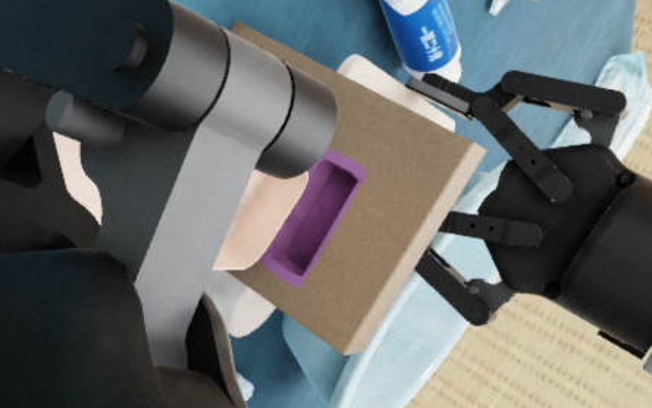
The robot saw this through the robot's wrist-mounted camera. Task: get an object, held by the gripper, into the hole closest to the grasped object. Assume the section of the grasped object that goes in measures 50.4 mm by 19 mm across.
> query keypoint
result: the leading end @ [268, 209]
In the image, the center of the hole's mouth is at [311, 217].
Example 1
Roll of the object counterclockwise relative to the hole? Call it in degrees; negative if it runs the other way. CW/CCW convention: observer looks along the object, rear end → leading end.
-3.8
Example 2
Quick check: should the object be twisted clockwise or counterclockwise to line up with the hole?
counterclockwise
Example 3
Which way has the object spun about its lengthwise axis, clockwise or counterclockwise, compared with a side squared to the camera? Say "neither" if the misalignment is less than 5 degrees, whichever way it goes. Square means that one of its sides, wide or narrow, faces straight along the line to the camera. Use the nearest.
clockwise
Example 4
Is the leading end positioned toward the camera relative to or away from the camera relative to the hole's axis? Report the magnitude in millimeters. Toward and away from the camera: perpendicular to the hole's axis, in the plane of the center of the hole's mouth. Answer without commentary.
5.4 mm away
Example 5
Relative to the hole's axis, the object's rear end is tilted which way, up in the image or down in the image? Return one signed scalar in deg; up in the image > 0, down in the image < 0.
-1.3
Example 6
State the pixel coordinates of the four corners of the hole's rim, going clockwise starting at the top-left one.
[322, 155], [359, 177], [300, 278], [266, 255]
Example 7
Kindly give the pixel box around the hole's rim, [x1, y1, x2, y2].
[266, 155, 359, 278]
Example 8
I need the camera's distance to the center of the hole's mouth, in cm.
37.6 cm
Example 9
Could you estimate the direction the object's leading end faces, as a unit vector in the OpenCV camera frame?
[0.55, 0.04, 0.83]
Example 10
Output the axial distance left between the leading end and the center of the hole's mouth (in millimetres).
32.1
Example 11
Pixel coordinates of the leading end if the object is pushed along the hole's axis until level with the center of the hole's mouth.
[300, 214]
